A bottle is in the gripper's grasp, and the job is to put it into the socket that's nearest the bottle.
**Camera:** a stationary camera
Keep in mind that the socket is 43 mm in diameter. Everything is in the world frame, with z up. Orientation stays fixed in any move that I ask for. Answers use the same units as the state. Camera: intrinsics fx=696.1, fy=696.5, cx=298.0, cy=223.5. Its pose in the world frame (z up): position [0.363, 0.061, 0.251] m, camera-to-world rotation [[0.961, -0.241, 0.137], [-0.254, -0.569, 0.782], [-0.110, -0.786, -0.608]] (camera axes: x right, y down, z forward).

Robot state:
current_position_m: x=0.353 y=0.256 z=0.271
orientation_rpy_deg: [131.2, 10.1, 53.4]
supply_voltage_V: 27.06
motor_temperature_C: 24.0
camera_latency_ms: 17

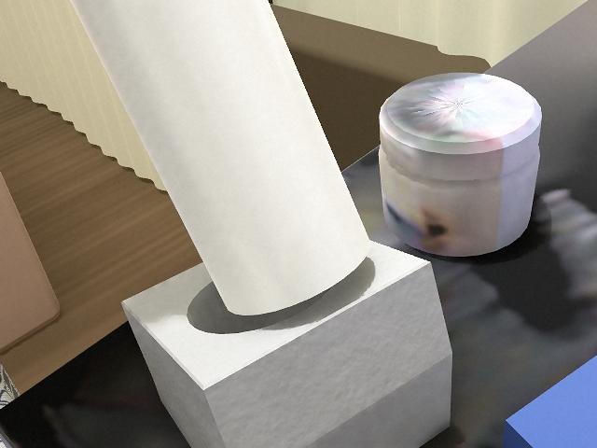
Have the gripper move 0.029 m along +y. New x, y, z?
x=0.353 y=0.285 z=0.271
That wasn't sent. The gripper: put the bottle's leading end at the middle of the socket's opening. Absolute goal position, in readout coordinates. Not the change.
x=0.343 y=0.261 z=0.263
